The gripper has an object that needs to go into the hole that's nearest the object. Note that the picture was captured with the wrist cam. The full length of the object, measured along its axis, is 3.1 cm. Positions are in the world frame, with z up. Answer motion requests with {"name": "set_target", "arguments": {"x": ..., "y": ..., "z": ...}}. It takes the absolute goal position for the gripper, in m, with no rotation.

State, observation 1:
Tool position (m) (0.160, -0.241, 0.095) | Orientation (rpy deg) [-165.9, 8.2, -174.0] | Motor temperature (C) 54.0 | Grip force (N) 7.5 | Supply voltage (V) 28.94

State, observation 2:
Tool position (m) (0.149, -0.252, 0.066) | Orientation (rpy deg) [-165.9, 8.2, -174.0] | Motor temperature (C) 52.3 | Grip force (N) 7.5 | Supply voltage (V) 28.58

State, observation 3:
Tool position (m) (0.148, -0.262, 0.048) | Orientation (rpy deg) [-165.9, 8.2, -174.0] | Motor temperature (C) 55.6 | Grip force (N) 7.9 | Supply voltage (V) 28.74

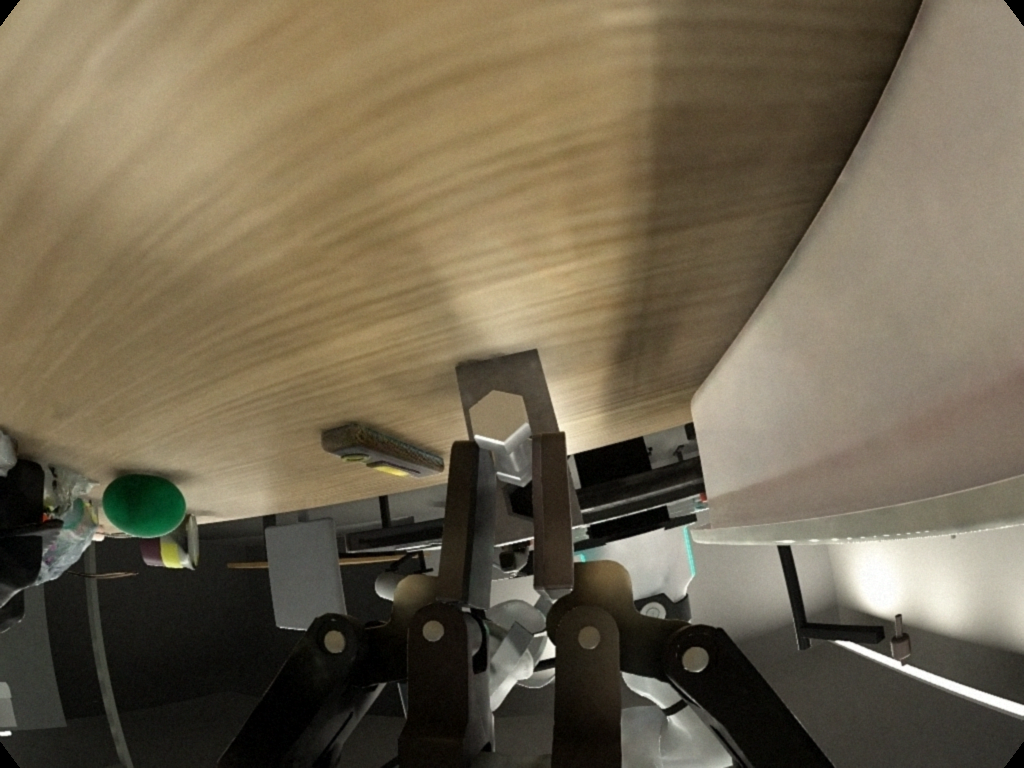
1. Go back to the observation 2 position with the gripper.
{"name": "set_target", "arguments": {"x": 0.149, "y": -0.252, "z": 0.066}}
